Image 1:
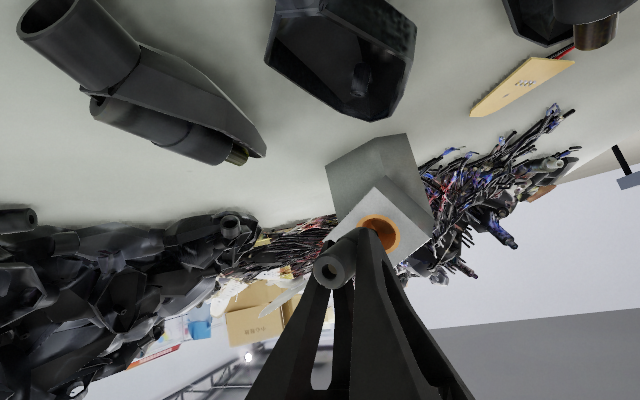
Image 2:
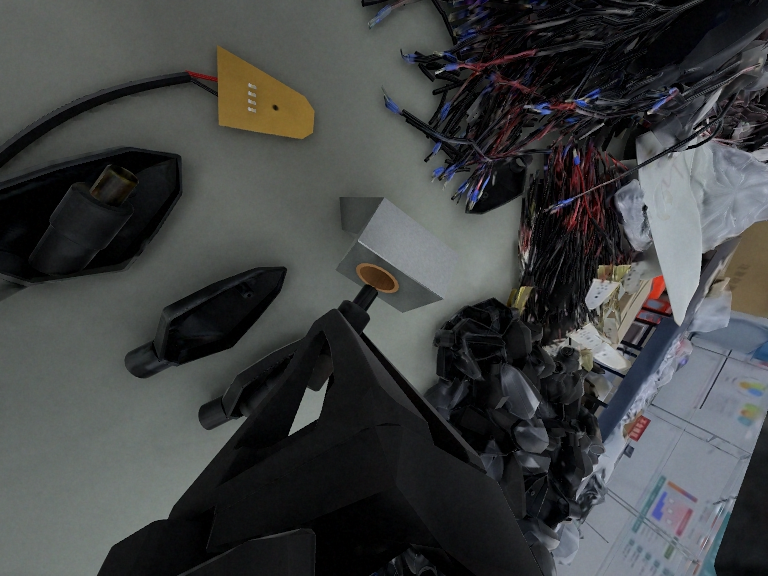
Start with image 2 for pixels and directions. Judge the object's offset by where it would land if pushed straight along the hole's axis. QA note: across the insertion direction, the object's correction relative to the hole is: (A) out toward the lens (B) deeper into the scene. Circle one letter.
A

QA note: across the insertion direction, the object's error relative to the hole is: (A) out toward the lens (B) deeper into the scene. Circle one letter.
B

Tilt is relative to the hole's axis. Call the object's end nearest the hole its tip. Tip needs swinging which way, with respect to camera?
Away from the camera.

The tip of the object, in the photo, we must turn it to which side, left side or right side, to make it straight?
left

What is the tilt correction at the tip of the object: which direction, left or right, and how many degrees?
Left, 7°
